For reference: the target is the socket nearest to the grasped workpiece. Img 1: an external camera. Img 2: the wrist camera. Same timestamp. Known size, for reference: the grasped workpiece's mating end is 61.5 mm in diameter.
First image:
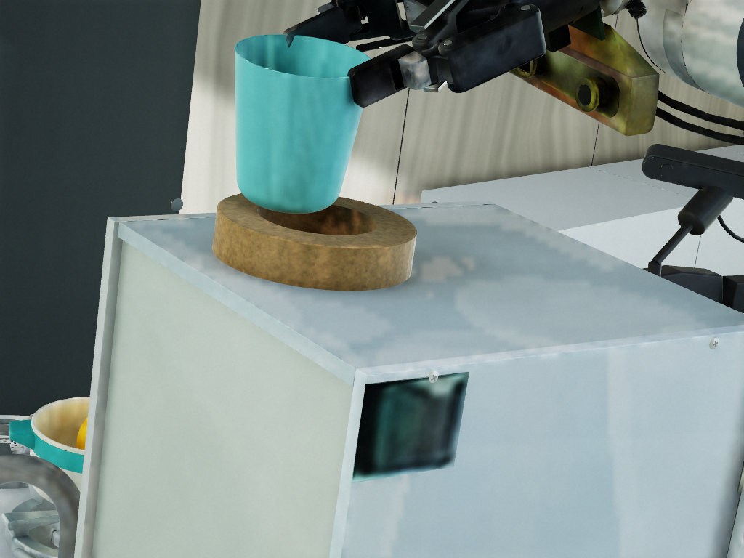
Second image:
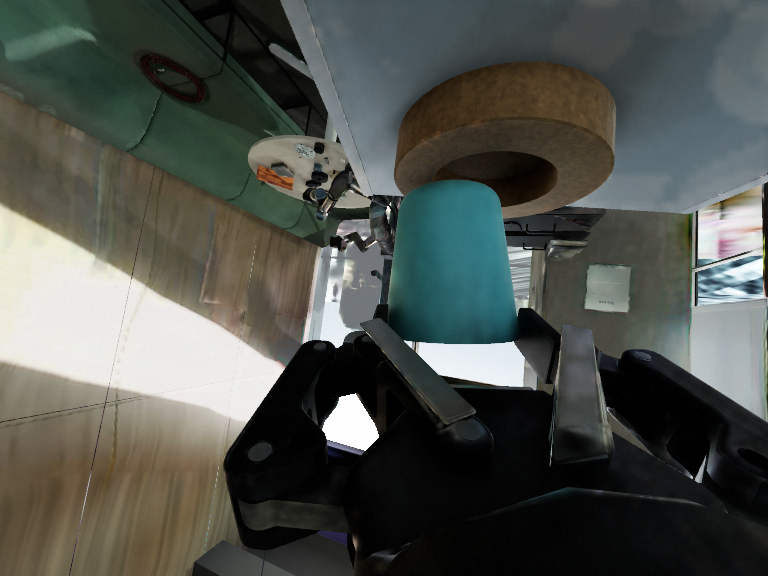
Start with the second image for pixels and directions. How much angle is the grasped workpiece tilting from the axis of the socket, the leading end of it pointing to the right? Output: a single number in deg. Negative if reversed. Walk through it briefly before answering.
Leading end at (447, 193)
50 mm back along its center line: (448, 276)
If it were straight, that would be at (439, 275)
The difference has a component of 8.1 px to the right
At about 1.73 px/mm, that's 8.1 / 1.73 = 4.7 mm
Its back end leans asin(4.7 / 50) = 5° that way, so its leading end points to the left
So: -5
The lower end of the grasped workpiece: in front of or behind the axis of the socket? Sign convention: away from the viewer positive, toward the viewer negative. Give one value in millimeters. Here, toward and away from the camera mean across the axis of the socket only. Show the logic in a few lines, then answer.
The second image: leading end at (447, 193), socket at (490, 185)
The first image: leading end at (286, 199), socket at (317, 217)
Let g be the gap along the axis, d the offset away from the second image's camera, and s the offset to the right in the second image
s ≈ -23.9 mm
In the second image it looks 4.2 mm out along the axis: 0.9 g + 0.44 d + 0.03 s = 4.2
In the first image it looks -18.4 mm across the axis (right is positive): -0.74 d + 0.67 s = -18.4
Solving: g = 3.9 mm, d = 3.2 mm
So: +3.2
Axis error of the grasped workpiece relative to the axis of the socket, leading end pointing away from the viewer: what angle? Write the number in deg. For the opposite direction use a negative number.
-5
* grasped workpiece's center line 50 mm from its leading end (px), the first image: (297, 115)
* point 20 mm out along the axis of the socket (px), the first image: (322, 182)
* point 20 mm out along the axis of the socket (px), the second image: (488, 218)
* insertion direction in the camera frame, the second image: [0.11, -0.99, 0.11]
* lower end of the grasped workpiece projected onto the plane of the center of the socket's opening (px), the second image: (448, 187)
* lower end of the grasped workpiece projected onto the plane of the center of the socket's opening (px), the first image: (285, 206)
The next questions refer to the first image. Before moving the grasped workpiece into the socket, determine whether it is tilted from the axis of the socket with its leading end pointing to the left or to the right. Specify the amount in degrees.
0°
